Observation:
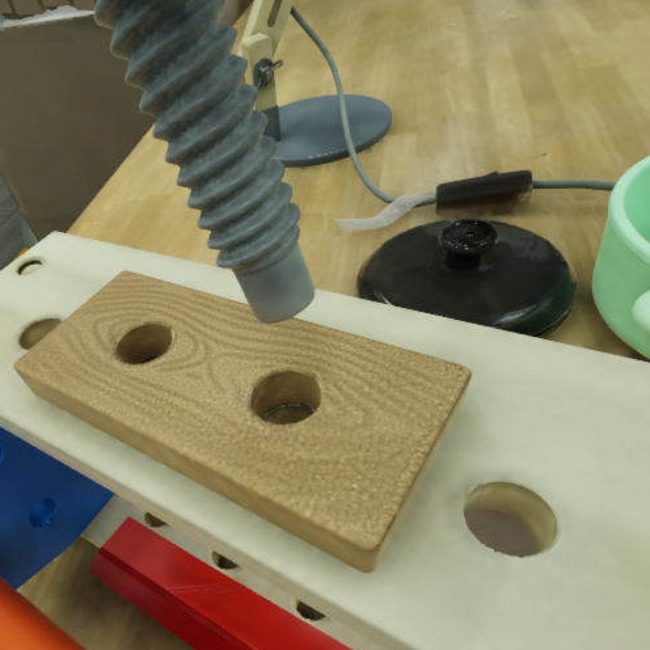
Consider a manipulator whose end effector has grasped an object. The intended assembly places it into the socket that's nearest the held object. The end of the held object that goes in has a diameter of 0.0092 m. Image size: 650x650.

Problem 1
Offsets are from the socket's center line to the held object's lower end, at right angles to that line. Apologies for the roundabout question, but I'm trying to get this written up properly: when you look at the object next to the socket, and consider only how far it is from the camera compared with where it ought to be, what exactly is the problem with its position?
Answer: It's too close to the camera

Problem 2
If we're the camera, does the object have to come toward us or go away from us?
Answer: away from us

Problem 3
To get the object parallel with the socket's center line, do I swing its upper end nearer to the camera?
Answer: yes

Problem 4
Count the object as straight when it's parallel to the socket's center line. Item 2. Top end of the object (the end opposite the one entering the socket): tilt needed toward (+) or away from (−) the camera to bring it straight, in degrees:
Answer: 10°

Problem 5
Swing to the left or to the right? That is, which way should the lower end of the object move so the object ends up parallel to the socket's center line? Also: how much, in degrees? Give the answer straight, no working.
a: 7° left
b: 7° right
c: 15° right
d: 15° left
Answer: d

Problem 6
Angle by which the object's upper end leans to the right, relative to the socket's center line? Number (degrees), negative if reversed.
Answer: -15

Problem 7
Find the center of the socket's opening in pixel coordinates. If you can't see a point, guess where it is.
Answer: (285, 394)

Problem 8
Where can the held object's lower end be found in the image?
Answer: (285, 305)

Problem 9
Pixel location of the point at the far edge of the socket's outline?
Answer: (282, 369)

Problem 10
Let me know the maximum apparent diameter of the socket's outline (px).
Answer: 72 px

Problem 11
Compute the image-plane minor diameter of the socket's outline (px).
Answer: 53 px

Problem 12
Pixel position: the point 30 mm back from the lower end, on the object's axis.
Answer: (168, 30)

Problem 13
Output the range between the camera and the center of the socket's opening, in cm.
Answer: 8.5 cm

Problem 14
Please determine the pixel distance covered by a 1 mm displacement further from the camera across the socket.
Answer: 4.0

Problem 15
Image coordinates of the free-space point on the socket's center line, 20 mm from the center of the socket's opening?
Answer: (274, 305)

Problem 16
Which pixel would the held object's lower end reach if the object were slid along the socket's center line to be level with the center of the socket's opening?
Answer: (298, 424)

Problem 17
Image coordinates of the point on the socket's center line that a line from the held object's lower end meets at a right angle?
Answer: (270, 275)
